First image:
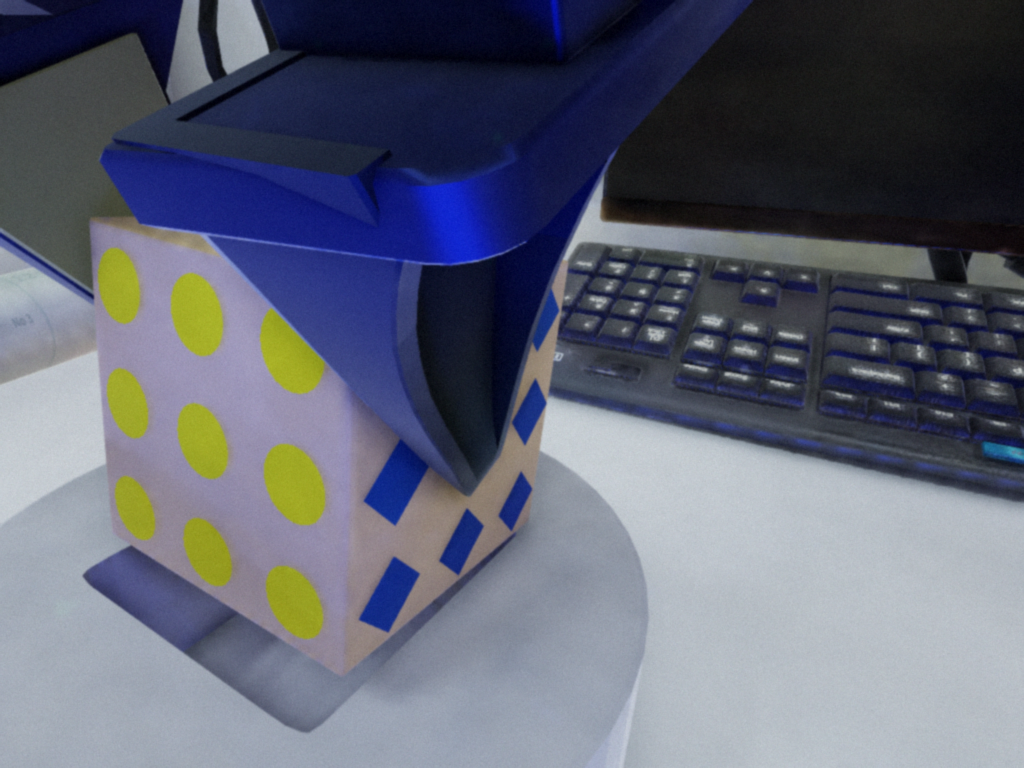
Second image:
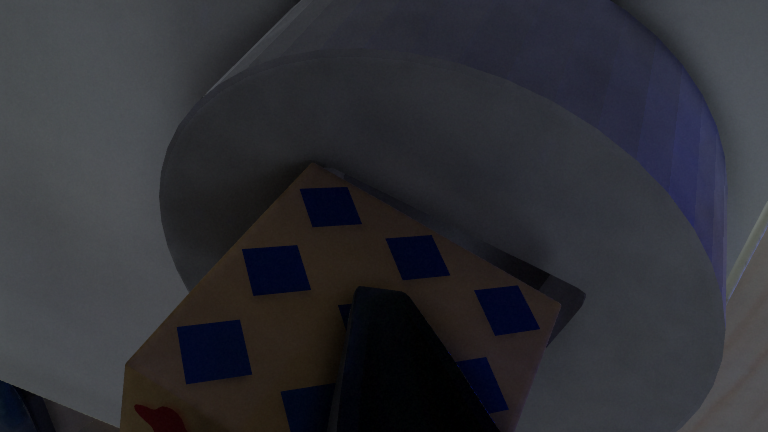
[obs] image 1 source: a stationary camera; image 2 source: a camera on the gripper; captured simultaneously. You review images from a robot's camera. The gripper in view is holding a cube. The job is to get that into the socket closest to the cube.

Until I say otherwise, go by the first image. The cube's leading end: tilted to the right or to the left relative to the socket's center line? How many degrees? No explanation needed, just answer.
5° left
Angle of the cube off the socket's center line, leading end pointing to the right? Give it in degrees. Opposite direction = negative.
-5
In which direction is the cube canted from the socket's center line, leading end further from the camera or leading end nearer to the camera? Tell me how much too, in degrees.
3° nearer
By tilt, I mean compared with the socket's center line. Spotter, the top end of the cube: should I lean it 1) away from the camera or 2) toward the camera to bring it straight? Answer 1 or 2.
2
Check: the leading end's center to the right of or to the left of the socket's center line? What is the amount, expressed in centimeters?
0.44 cm right
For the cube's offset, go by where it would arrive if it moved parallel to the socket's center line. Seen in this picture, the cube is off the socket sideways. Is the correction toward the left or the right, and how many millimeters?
Toward the left, 4.4 mm
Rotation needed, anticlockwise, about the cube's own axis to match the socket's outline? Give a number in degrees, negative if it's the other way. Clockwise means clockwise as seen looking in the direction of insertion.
-1
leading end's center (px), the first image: (338, 530)
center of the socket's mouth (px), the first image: (316, 549)
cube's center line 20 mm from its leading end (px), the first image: (342, 439)
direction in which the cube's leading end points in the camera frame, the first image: [-0.12, 0.94, 0.33]
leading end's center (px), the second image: (395, 309)
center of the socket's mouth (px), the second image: (409, 309)
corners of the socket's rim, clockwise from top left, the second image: (319, 161), (592, 293), (479, 425), (271, 321)
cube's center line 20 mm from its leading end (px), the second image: (354, 374)
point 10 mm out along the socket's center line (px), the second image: (395, 342)
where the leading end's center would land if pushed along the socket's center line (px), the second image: (401, 296)
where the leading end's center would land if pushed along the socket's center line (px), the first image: (339, 547)
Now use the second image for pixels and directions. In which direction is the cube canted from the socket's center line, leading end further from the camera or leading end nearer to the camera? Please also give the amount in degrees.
1° further
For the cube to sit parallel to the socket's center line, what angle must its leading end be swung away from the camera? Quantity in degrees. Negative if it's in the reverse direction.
-1
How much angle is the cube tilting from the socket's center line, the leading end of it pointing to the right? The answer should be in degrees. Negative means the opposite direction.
6
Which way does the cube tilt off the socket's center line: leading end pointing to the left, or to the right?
right
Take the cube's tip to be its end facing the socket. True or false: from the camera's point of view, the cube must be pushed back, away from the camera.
True
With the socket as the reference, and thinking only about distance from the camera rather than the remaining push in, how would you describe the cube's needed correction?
Further from the camera
